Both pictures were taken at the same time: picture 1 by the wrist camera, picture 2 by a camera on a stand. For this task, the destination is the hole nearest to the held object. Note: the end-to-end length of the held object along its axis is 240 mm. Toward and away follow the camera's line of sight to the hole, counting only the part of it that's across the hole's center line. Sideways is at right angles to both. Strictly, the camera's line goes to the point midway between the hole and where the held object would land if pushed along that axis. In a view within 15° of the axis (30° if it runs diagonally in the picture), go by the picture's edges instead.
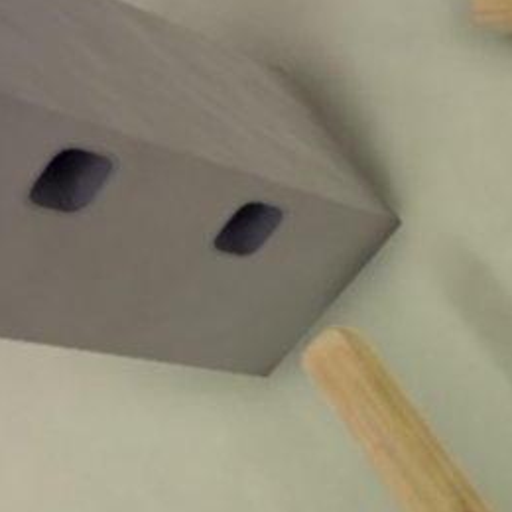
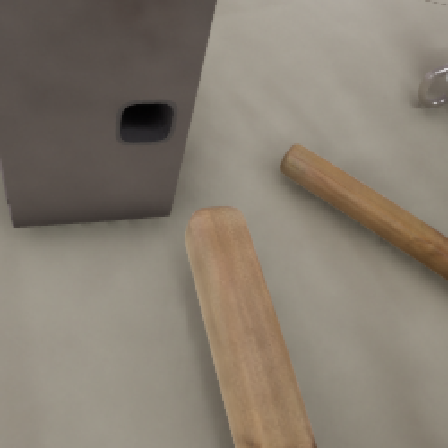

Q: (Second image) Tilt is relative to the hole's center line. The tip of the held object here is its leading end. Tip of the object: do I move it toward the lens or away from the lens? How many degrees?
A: Away from the lens, 2°

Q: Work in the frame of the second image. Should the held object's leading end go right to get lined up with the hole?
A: no

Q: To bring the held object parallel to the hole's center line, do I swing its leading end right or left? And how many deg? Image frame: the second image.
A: left, 1°

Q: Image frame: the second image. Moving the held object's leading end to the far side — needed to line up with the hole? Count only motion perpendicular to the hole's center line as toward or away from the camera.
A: yes

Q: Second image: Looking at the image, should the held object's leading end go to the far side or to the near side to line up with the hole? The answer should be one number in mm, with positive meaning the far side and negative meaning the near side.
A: 6
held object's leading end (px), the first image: (325, 340)
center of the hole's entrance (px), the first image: (248, 229)
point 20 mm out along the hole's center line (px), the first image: (319, 331)
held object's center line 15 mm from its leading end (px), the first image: (389, 431)
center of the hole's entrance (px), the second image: (146, 123)
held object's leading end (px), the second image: (210, 217)
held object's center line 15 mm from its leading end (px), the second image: (241, 324)
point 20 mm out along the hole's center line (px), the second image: (169, 214)
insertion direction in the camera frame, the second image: [-0.21, -0.73, 0.65]
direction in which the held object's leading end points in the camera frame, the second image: [-0.20, -0.76, 0.62]
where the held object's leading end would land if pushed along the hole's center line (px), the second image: (170, 90)
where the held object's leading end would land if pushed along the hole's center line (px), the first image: (228, 201)
